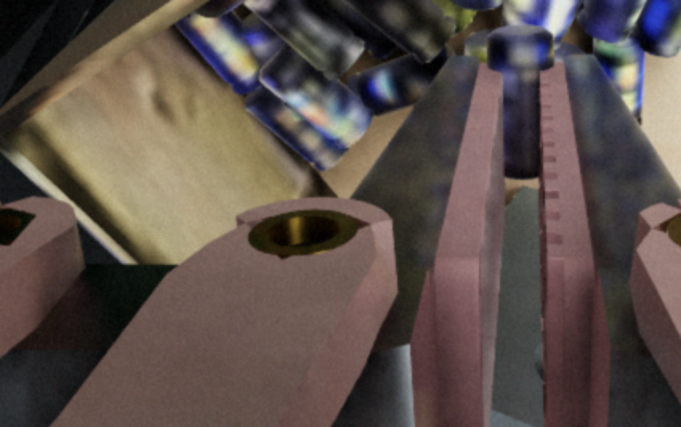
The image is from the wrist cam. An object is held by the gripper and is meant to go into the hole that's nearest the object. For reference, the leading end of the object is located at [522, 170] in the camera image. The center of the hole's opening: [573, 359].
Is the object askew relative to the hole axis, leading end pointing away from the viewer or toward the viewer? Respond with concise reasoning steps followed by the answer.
Leading end at [522, 170]
10 mm back along its center line: [521, 96]
If it were straight, that would be at [521, 106]
The difference has a component of 12.6 px away from the viewer
At about 4.46 px/mm, that's 12.6 / 4.46 = 2.8 mm
Its tail end leans asin(2.8 / 10) = 16° that way, so its leading end points toward the viewer
Answer: toward

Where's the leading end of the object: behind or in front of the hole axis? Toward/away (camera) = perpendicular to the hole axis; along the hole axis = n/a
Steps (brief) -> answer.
Leading end at [522, 170], hole at [573, 359]
Gap along the axis ≈ 32.3 mm
Pushed straight in, it lands at [525, 335]
Its miss has a component of 22.7 px away from the viewer
Scale that way ≈ 5.11 px/mm
Offset = 22.7 / 5.11 = 4.4 mm
Answer: behind

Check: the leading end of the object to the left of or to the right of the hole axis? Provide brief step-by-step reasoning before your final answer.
Leading end at [522, 170], hole at [573, 359]
Gap along the axis ≈ 32.3 mm
Pushed straight in, it lands at [525, 335]
Its miss has a component of 48.7 px to the left
Scale that way ≈ 6.6 px/mm
Offset = 48.7 / 6.6 = 7.4 mm
Answer: left
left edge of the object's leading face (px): [490, 170]
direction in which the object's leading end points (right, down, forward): [0.04, 0.92, 0.38]
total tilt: 17°
